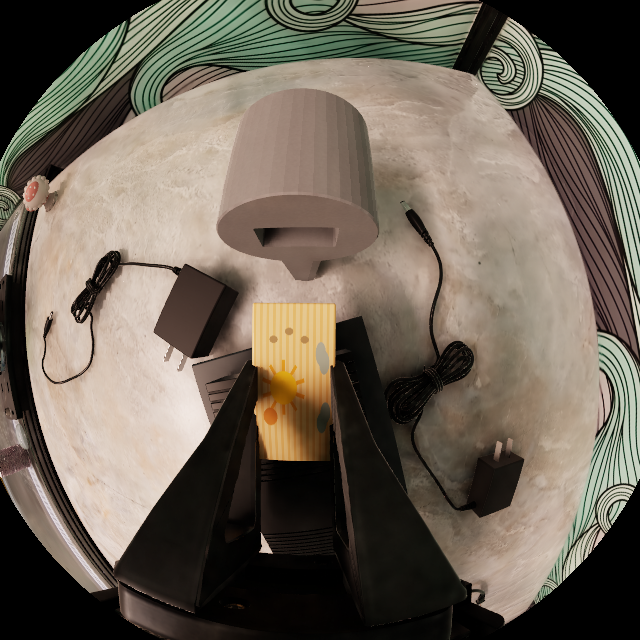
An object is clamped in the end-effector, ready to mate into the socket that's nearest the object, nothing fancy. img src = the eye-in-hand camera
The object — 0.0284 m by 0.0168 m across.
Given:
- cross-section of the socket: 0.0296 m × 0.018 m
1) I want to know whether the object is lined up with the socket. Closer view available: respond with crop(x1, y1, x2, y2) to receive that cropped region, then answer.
crop(130, 200, 470, 540)
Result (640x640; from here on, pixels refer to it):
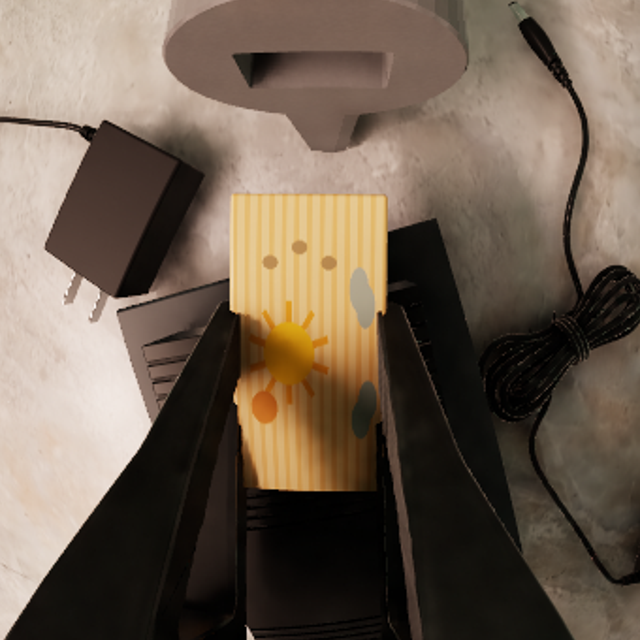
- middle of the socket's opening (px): (315, 71)
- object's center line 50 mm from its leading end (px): (311, 439)
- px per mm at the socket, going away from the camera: 2.0
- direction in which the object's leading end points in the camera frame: [0.01, -1.00, 0.02]
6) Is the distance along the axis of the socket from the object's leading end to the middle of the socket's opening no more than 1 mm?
no
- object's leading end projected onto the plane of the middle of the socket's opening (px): (314, 79)
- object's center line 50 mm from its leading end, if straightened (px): (311, 444)
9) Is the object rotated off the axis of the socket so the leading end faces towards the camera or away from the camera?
towards
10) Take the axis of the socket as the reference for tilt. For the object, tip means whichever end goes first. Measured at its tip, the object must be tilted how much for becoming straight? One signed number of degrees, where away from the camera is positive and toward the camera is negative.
+3°
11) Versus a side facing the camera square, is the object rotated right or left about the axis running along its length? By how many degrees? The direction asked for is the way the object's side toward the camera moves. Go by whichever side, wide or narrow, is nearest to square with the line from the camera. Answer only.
left, 4 deg
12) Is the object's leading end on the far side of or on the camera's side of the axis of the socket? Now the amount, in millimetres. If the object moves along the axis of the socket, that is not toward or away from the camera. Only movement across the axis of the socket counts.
far side, 4.6 mm
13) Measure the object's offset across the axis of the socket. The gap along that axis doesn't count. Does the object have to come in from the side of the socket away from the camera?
Yes
